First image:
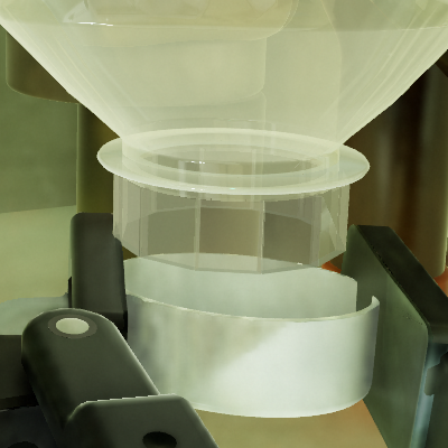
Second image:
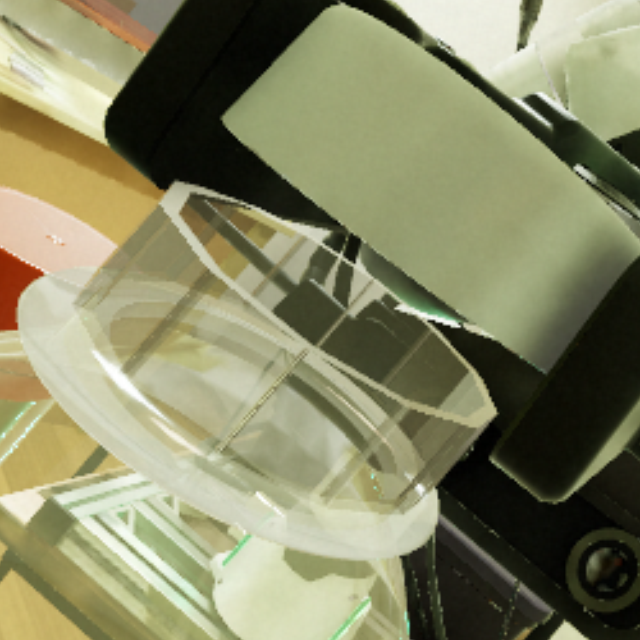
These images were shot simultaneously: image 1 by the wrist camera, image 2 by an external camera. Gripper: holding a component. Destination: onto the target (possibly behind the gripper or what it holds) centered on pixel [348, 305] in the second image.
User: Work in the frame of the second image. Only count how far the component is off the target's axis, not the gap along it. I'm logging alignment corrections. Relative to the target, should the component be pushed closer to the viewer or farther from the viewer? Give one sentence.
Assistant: It should be pushed closer to the viewer.

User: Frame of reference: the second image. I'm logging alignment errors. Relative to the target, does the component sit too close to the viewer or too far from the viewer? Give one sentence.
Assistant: It sits too far from the viewer.

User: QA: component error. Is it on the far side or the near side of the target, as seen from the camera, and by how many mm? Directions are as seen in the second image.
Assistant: Far side, 1.1 mm

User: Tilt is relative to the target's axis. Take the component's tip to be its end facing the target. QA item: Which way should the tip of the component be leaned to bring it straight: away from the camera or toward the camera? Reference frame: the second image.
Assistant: The tip should be leaned 6° away from the camera.

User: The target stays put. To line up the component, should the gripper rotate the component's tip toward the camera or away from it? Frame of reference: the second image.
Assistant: Rotate the tip 6° away from the camera.

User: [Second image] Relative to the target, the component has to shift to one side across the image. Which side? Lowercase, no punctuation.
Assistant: left
